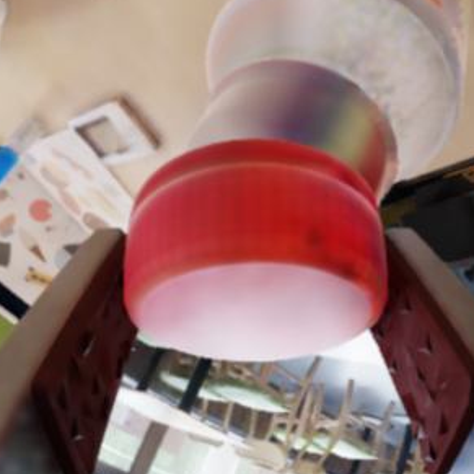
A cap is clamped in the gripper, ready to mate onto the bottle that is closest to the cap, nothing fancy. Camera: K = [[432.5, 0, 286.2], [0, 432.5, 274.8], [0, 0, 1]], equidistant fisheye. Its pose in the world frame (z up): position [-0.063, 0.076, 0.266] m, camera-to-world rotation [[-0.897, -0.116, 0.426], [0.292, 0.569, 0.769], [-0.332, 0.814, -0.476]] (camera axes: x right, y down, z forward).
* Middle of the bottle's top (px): [274, 193]
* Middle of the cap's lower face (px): [254, 228]
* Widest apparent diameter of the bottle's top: 199 px
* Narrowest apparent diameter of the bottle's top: 125 px
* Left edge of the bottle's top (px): [184, 151]
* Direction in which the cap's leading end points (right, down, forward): [-0.05, -0.87, 0.50]
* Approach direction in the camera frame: [0.33, -0.81, 0.48]
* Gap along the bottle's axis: 8 mm
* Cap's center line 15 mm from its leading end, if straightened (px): [218, 304]
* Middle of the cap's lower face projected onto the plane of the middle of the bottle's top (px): [272, 192]
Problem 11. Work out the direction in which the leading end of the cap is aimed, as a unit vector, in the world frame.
[0.36, -0.13, -0.93]
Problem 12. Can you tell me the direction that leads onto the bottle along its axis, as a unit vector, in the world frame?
[0.00, 0.00, -1.00]
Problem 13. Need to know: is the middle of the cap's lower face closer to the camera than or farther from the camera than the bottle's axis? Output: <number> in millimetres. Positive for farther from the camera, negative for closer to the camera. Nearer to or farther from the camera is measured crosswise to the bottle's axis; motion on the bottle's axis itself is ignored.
0
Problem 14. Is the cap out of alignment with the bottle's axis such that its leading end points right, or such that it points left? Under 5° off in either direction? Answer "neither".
Left
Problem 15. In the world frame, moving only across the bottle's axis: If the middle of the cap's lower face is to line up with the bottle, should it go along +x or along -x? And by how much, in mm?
0 mm
